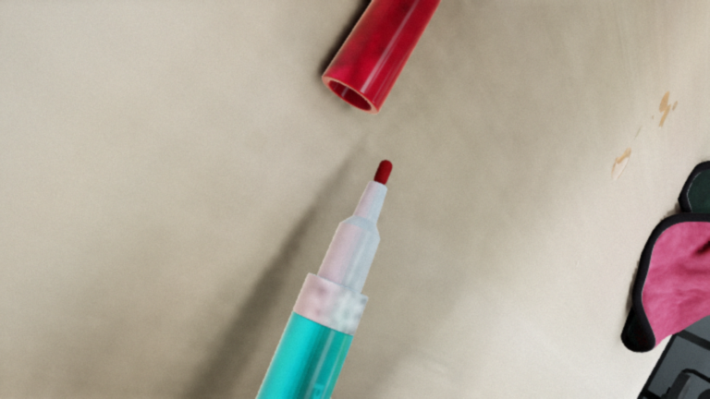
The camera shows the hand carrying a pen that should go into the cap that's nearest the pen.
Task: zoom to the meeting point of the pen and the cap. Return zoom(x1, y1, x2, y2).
zoom(320, 40, 560, 280)
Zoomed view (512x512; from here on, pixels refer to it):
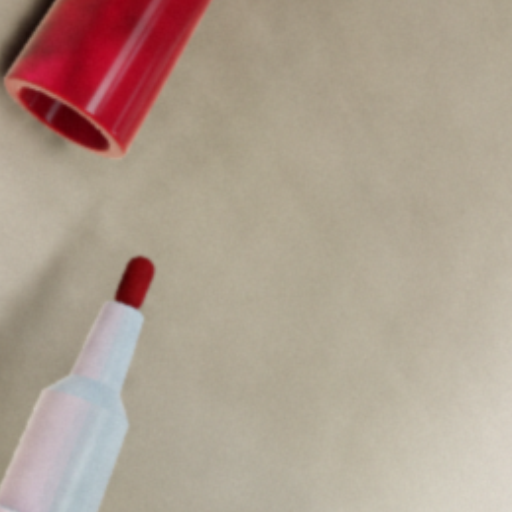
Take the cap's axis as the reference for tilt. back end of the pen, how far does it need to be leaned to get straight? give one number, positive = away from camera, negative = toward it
+10.6°
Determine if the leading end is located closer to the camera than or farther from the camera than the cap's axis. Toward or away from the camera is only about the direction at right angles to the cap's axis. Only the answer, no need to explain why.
farther
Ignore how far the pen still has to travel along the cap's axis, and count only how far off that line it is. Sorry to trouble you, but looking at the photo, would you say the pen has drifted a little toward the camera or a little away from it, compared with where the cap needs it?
away
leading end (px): (145, 258)
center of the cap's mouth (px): (63, 120)
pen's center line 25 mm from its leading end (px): (69, 447)
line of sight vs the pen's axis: 71.0°
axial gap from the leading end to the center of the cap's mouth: 0.8 cm
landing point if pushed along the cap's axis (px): (179, 201)
